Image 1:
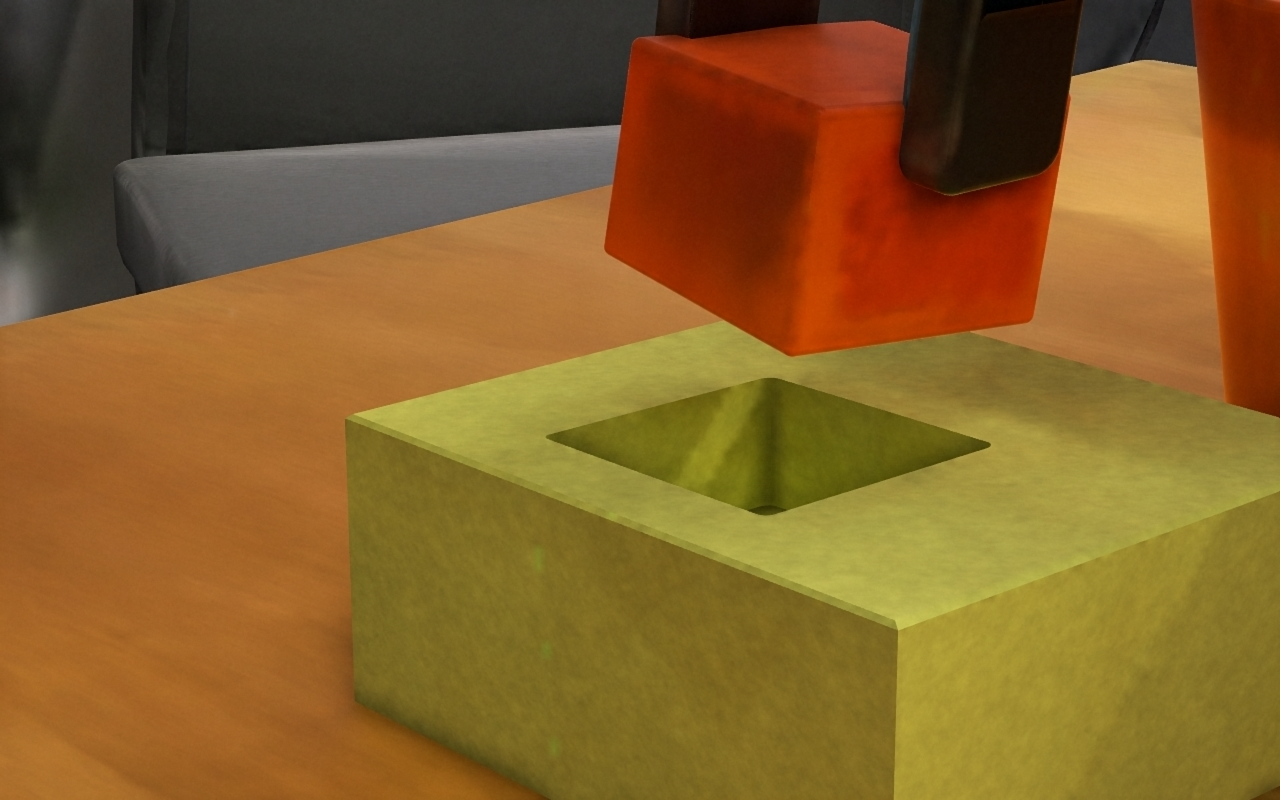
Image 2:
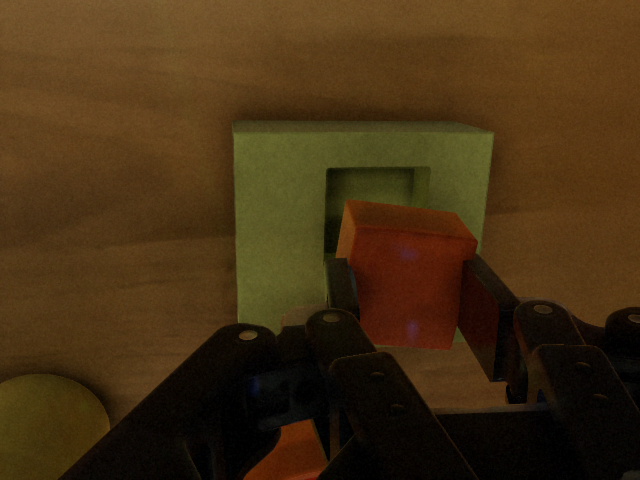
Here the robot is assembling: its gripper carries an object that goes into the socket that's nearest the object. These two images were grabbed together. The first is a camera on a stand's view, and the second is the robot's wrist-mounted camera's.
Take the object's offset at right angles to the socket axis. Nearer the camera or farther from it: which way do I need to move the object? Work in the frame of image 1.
Nearer the camera.

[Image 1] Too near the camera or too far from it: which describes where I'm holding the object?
Too far from it.

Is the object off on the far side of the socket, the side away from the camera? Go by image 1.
Yes

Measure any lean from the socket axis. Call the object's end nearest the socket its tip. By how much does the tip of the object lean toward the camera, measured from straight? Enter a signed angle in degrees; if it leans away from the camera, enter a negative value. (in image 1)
-3°

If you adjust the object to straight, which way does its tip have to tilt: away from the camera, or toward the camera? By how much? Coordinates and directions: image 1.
Toward the camera, 3 degrees

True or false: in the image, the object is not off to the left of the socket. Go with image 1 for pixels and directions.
True

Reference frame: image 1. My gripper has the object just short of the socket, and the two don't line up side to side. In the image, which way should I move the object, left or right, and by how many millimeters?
Left, 5.3 mm

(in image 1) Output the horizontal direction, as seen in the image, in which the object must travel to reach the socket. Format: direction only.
left

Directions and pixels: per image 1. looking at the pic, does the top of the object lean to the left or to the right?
right

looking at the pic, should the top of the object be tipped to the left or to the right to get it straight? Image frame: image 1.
left

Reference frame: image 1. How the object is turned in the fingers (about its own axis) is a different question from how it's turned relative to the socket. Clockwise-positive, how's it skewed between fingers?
+10°

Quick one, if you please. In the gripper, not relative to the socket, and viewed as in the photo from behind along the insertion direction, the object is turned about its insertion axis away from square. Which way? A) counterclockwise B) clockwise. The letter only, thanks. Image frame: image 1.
B

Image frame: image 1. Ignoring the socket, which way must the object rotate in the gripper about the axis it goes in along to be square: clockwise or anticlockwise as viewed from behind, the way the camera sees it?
anticlockwise

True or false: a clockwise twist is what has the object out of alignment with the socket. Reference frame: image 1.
True

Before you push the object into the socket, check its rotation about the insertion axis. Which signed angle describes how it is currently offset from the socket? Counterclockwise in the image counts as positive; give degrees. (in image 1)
-7°
